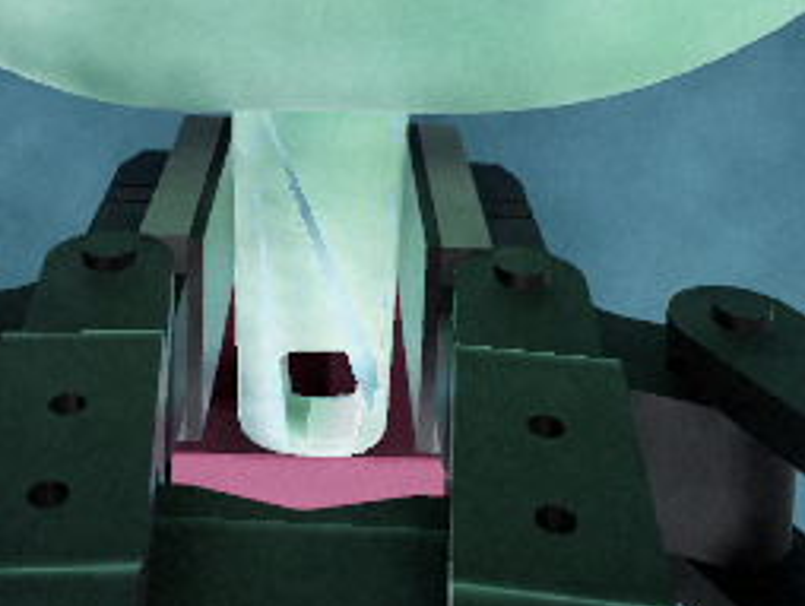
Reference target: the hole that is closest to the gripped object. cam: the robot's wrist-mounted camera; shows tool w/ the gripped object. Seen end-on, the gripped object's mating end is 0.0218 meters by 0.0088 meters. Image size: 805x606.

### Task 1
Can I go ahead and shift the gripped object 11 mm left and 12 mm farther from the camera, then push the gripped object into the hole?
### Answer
Not yet. Swing the gripped object's rear end 8 degrees farther from the camera, pivoting on its leading end. Then make that move, and guide it straight in.
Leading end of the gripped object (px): (314, 432)
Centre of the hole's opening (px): (248, 372)
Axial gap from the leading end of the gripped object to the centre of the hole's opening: 1 mm
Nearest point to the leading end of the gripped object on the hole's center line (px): (248, 368)
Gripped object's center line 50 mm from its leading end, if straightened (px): (323, 177)
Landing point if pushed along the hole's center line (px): (314, 437)
